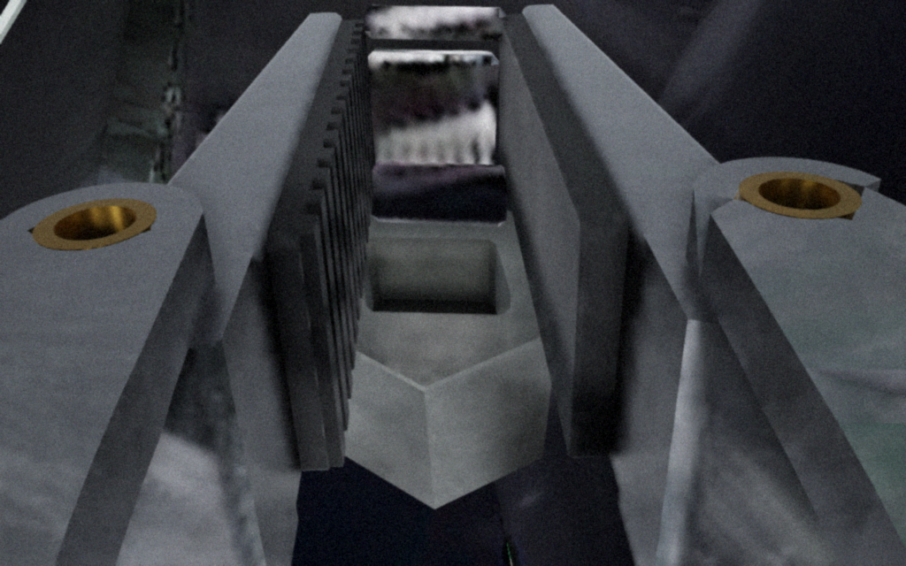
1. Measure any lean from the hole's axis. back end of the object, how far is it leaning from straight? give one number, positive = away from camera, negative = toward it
+23°
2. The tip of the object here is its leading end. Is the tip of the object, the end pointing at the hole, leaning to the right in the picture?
No
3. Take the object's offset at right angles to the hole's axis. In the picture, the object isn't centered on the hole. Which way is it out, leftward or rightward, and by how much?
Rightward, 1 mm
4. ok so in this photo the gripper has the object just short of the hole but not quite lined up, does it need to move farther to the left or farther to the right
farther to the left
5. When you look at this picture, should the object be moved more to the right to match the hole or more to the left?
left
